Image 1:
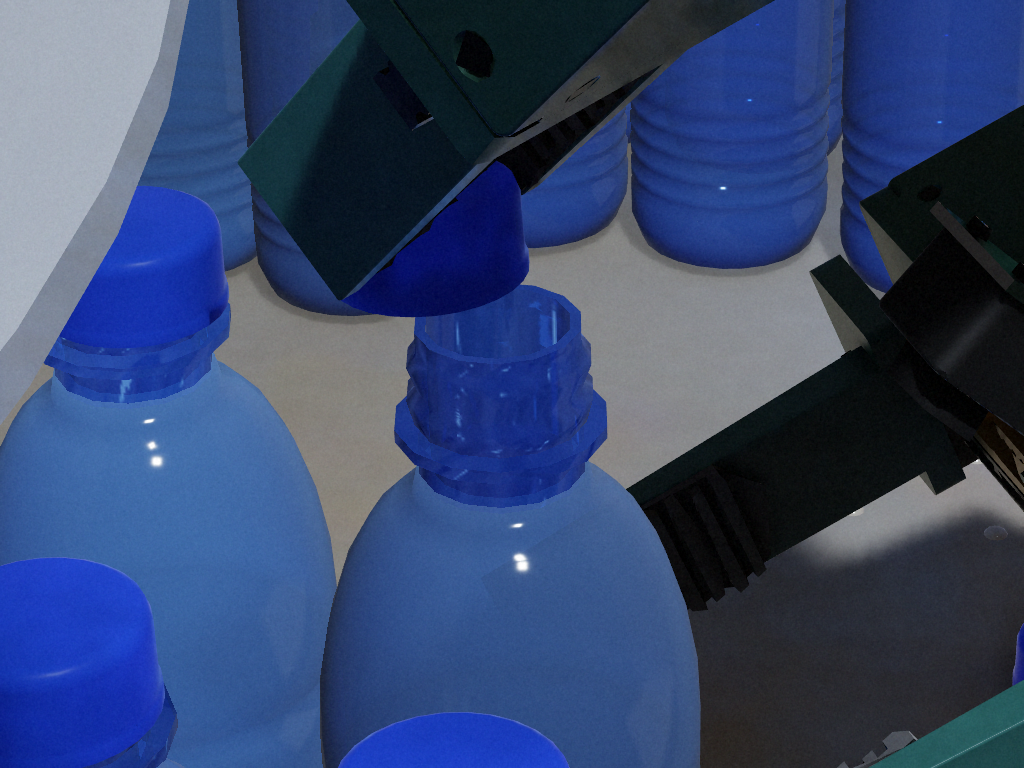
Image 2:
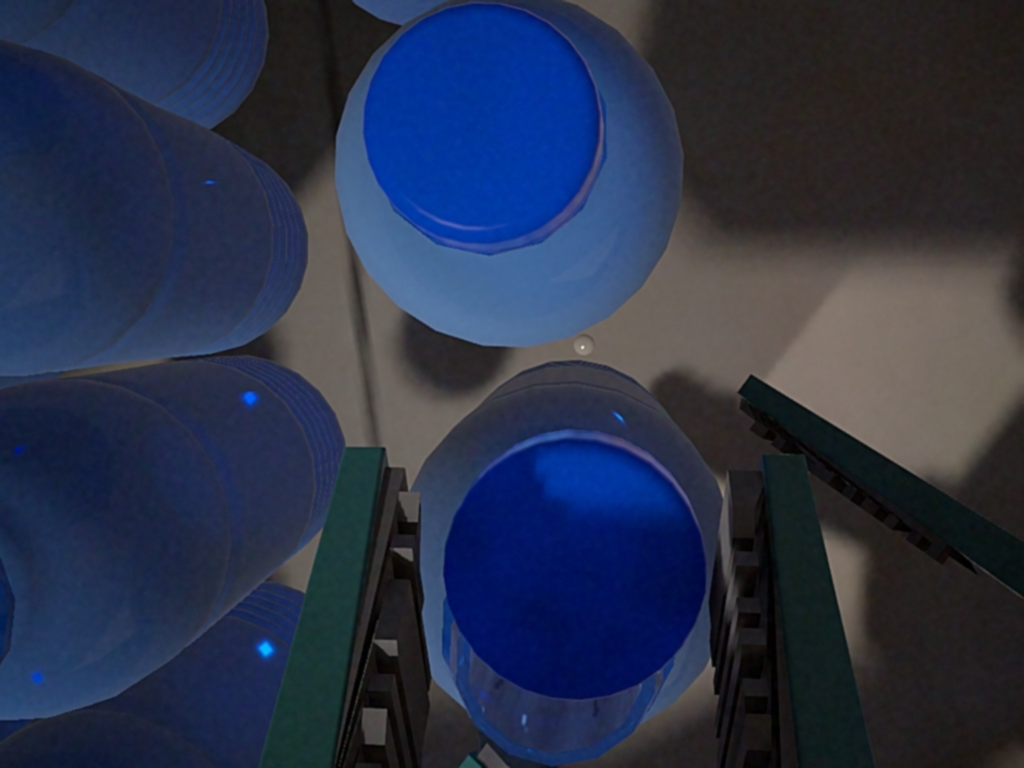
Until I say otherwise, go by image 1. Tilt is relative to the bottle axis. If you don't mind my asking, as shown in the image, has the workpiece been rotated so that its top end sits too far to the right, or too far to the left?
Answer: Its top end sits 3° too far to the left.

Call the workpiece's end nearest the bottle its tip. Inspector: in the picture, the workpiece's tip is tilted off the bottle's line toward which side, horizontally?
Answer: Right

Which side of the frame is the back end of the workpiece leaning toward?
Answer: Left

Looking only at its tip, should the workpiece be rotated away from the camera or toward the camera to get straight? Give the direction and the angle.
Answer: Away from the camera, 2°

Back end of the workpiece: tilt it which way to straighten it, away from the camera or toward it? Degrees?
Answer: Toward the camera, 2°

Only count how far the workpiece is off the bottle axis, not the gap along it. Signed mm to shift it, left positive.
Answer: -9 mm

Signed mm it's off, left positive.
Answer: 9 mm

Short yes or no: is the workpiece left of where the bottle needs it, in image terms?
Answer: Yes

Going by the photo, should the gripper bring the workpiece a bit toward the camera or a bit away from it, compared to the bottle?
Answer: A bit toward the camera, 11 mm.
